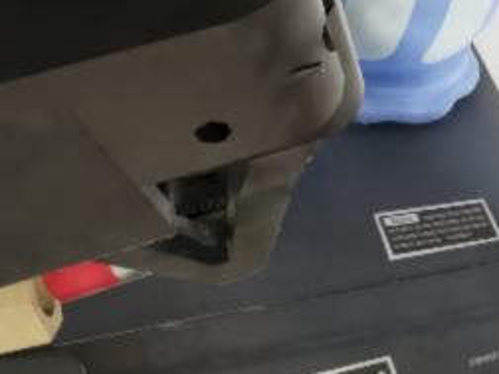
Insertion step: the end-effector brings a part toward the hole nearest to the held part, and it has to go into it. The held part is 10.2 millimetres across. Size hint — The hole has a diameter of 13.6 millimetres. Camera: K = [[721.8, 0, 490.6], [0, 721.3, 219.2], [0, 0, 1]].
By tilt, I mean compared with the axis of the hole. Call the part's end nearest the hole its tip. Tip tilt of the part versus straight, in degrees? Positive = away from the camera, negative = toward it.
+12°
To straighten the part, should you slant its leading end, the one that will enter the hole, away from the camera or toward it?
toward
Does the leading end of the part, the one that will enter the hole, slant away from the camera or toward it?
away
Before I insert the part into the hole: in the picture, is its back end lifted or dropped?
Lifted
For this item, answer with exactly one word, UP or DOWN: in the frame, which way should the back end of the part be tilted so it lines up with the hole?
DOWN
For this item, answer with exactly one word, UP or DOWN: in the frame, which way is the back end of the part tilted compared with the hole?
UP
